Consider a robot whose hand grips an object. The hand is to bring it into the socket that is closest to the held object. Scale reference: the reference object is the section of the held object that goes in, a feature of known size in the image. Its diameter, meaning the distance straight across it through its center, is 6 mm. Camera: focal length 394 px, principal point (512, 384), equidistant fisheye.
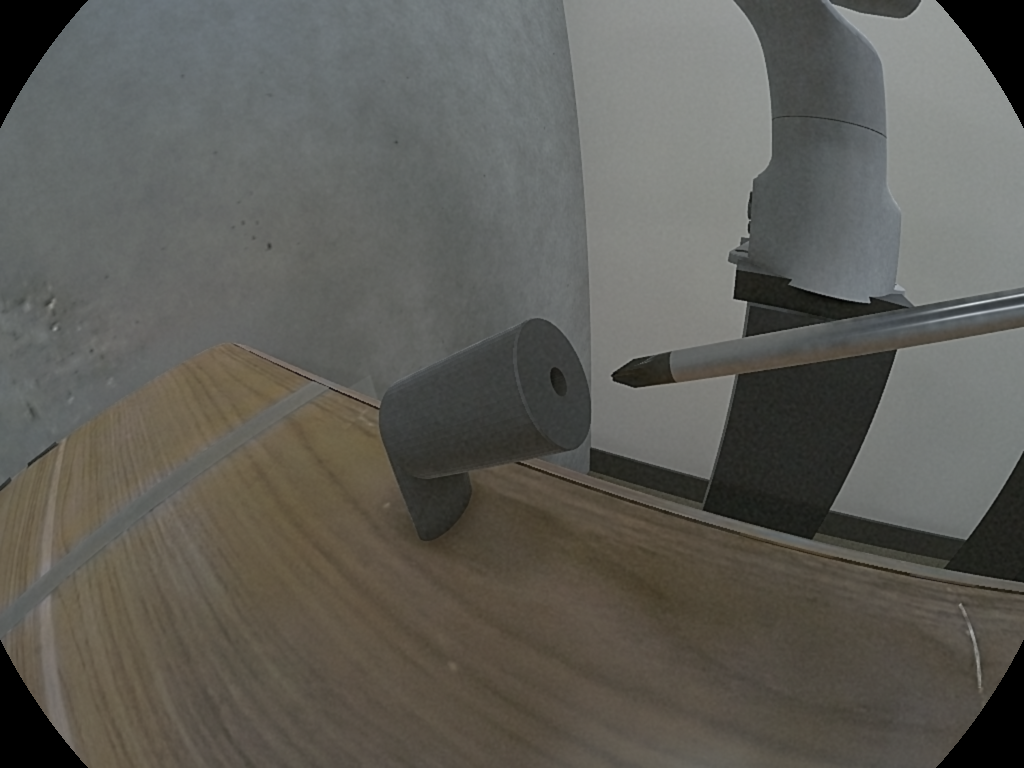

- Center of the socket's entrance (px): (558, 381)
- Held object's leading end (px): (612, 376)
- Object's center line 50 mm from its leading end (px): (868, 334)
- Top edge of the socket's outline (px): (553, 367)
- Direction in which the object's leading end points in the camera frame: [-0.70, 0.12, 0.70]
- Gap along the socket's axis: 12 mm
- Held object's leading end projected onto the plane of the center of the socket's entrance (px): (563, 392)
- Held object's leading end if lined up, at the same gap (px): (607, 365)
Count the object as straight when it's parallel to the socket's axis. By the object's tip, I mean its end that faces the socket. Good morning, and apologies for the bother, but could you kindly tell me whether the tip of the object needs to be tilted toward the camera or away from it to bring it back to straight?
Toward
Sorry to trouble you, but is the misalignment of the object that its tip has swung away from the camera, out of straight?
Yes
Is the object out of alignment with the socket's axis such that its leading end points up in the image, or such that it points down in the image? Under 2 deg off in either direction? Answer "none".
Up
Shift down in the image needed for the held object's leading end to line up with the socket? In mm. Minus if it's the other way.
-3
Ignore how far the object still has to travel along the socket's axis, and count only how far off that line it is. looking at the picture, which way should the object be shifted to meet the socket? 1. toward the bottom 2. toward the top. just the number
2
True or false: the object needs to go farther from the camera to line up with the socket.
False
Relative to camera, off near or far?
Far
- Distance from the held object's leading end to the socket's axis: 3 mm
